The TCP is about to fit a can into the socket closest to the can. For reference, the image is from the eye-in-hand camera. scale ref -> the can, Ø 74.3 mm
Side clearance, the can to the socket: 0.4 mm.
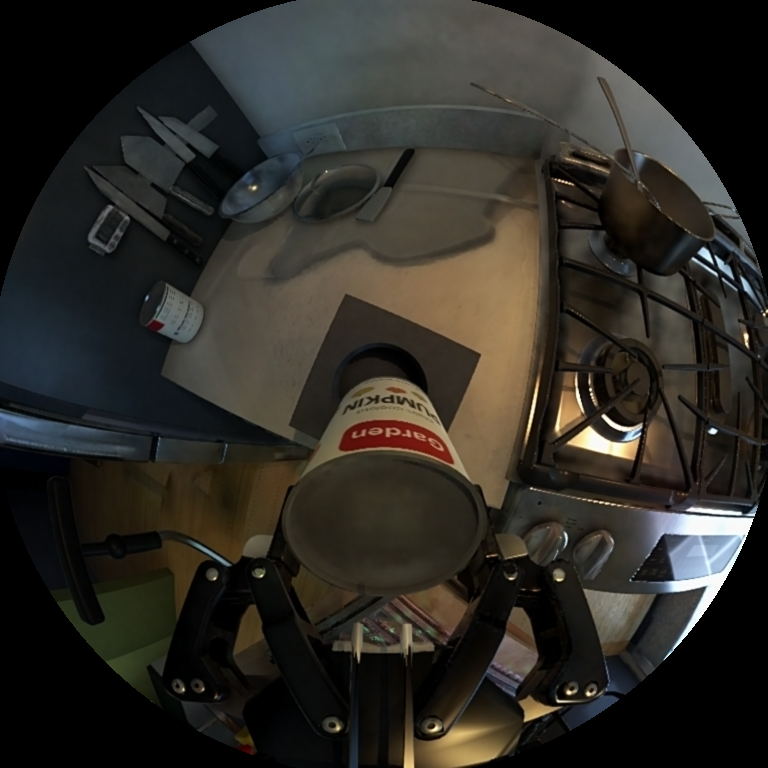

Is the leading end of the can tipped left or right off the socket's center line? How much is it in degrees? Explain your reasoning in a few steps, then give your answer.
Leading end at (385, 426)
50 mm back along its center line: (385, 459)
If it were straight, that would be at (385, 442)
The difference has a component of 0.6 px left
At about 1.84 px/mm, that's 0.6 / 1.84 = 0.3 mm
Its rear end leans asin(0.3 / 50) = 0° that way
Final answer: 0°
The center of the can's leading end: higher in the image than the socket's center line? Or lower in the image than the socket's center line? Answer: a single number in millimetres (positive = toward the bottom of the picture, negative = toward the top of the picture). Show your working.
Leading end at (385, 426), socket at (379, 391)
Gap along the axis ≈ 16.9 mm
Pushed straight in, it lands at (385, 422)
Its miss has a component of 31.0 px toward the bottom of the picture
Scale that way ≈ 1.28 px/mm
Offset = 31.0 / 1.28 = 24.2 mm
Final answer: 24.2
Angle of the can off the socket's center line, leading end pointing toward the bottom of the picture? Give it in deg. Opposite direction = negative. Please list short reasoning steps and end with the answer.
Leading end at (385, 426)
50 mm back along its center line: (385, 459)
If it were straight, that would be at (385, 442)
The difference has a component of 17.5 px toward the bottom of the picture
At about 1.75 px/mm, that's 17.5 / 1.75 = 10.0 mm
Its rear end leans asin(10.0 / 50) = 12° that way, so its leading end points toward the top of the picture
Final answer: -12
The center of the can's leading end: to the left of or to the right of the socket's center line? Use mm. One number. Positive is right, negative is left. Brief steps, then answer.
Leading end at (385, 426), socket at (379, 391)
Gap along the axis ≈ 16.9 mm
Pushed straight in, it lands at (385, 422)
Its miss has a component of 6.1 px right
Scale that way ≈ 1.29 px/mm
Offset = 6.1 / 1.29 = 4.7 mm
Final answer: 4.7
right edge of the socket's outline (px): (427, 391)
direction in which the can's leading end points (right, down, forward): [0.01, -0.23, 0.97]
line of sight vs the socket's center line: 3°
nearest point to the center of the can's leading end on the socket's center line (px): (379, 392)
